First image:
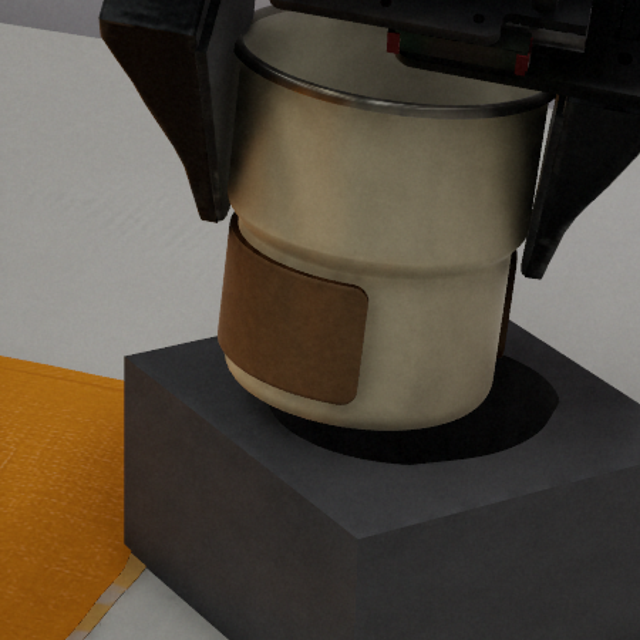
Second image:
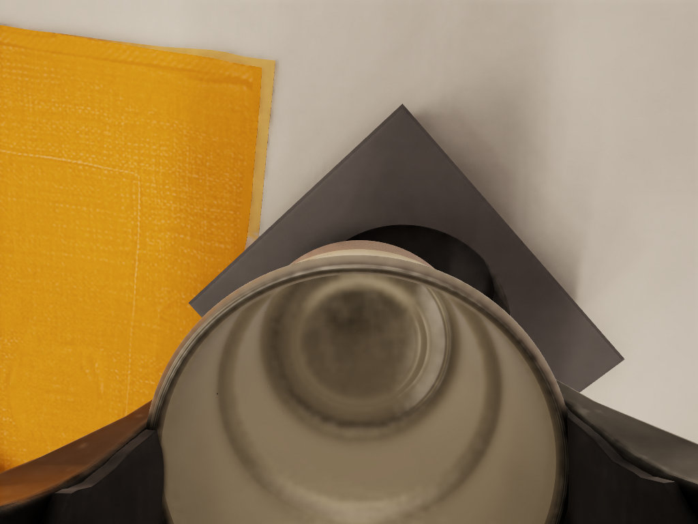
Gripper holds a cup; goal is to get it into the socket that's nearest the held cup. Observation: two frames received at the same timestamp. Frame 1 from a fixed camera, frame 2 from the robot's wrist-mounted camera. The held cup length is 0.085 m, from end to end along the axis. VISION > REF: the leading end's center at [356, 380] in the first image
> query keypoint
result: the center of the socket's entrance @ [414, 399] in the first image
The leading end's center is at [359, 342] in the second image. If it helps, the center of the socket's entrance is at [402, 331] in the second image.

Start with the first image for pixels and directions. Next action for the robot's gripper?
Swing the cup's tail end 5° left, pivoting on its leading end. Move the cup 0.0143 m right. Then slide it straight in.
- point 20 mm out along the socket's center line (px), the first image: [417, 324]
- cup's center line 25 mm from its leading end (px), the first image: [368, 286]
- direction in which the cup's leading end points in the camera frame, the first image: [-0.14, 0.89, 0.42]
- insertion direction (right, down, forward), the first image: [-0.06, 0.89, 0.45]
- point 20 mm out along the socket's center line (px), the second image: [401, 350]
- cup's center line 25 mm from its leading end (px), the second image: [359, 366]
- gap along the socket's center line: 0.0047 m
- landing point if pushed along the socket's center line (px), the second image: [360, 337]
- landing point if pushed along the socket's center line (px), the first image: [355, 397]
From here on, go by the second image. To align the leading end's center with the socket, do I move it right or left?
right
